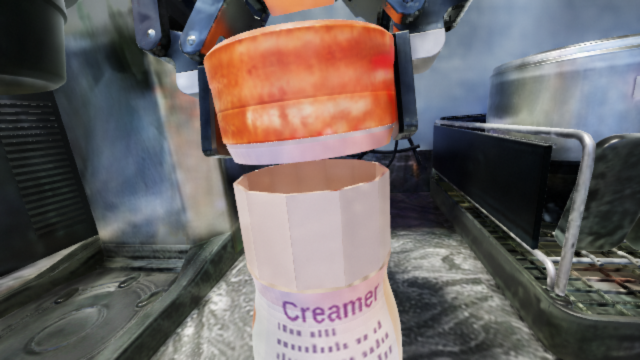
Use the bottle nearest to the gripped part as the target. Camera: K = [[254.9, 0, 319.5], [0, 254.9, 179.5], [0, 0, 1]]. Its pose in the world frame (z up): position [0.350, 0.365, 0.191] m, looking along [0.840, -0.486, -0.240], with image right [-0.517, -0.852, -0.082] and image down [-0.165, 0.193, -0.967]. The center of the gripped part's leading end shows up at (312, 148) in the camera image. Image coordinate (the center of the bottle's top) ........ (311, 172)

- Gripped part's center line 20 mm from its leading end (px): (306, 100)
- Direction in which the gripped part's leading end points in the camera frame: [0.12, 0.96, 0.24]
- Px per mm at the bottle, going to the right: 2.3
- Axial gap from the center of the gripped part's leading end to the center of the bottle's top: 10.0 mm
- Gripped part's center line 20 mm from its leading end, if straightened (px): (308, 100)
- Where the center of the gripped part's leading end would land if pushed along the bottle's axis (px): (314, 170)
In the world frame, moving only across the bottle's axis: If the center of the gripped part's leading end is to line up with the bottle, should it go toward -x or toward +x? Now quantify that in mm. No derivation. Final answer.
1.8 mm -x
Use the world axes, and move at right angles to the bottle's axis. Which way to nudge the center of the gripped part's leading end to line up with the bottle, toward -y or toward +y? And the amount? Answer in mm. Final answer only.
2.4 mm +y
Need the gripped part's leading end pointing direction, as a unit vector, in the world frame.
[-0.02, -0.03, -1.00]
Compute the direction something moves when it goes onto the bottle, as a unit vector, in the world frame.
[0.00, 0.00, -1.00]
